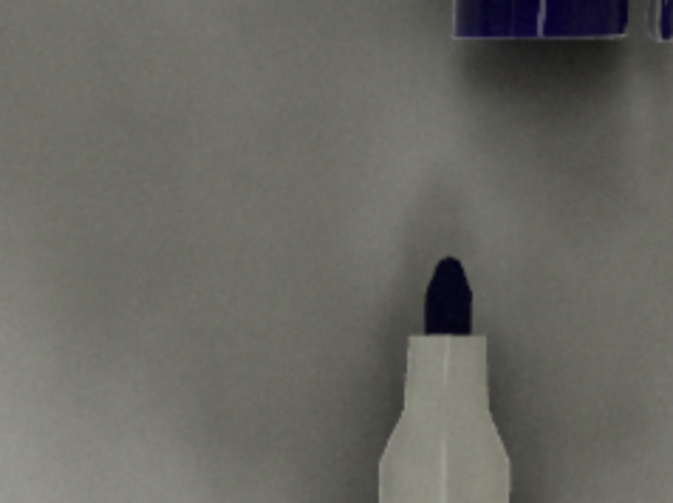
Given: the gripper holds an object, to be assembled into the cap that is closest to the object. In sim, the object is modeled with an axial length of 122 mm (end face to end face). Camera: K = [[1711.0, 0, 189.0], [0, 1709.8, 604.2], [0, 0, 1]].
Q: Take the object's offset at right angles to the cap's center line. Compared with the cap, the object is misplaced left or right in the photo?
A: Left
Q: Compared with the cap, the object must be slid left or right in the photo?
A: Right
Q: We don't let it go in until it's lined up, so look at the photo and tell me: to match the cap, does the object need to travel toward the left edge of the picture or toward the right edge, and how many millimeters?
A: Toward the right edge, 7 mm
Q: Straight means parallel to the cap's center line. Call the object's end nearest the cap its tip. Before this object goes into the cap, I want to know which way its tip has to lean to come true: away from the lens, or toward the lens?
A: Toward the lens
